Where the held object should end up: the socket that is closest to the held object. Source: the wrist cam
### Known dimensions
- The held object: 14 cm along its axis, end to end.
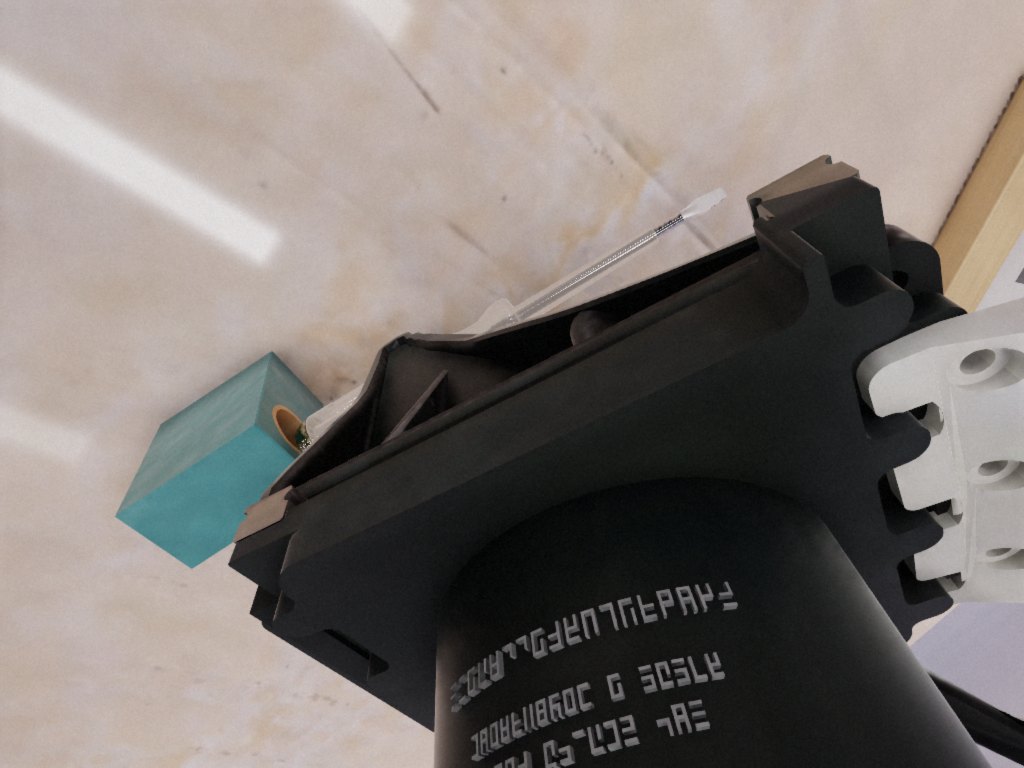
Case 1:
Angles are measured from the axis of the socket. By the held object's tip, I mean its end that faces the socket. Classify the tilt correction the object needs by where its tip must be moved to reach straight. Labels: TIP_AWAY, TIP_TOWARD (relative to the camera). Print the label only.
TIP_TOWARD
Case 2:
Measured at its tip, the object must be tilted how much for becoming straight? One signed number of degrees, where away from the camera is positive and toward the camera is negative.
-6°
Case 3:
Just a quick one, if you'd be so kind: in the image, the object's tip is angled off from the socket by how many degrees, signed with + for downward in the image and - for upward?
-2°
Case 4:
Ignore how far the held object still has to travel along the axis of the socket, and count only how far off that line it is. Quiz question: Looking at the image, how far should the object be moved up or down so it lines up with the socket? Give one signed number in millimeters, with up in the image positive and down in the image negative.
+5.7 mm
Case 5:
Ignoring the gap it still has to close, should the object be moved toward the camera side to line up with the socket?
No
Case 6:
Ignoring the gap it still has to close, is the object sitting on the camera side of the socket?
Yes
